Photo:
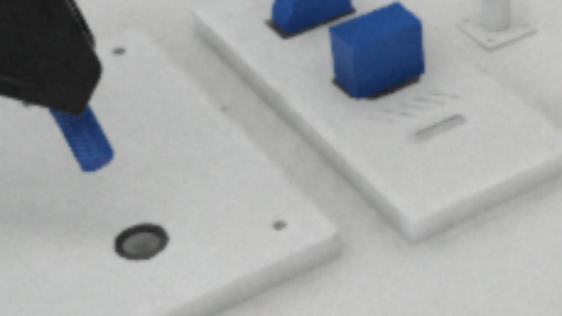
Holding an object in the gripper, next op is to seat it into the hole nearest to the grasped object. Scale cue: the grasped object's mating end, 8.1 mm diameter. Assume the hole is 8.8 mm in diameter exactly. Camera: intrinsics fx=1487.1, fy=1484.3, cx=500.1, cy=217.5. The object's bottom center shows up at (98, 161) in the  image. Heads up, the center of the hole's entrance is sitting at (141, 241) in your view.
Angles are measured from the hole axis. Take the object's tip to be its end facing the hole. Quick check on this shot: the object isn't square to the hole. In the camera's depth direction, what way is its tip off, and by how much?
Toward the camera, 10°
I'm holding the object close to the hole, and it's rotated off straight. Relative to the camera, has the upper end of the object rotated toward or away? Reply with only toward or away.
away
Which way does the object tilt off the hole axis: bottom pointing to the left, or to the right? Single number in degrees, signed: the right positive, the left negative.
12
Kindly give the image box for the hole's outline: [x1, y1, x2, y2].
[121, 229, 160, 254]
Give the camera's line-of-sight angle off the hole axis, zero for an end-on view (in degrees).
50°
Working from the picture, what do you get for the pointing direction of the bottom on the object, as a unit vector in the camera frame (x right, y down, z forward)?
[0.27, 0.79, 0.55]
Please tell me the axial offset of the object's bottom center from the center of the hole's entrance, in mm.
26.2 mm
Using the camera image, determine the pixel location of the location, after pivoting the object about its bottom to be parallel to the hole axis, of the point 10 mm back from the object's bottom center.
(89, 125)
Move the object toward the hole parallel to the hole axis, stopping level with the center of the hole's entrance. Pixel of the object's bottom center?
(120, 250)
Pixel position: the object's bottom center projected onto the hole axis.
(120, 153)
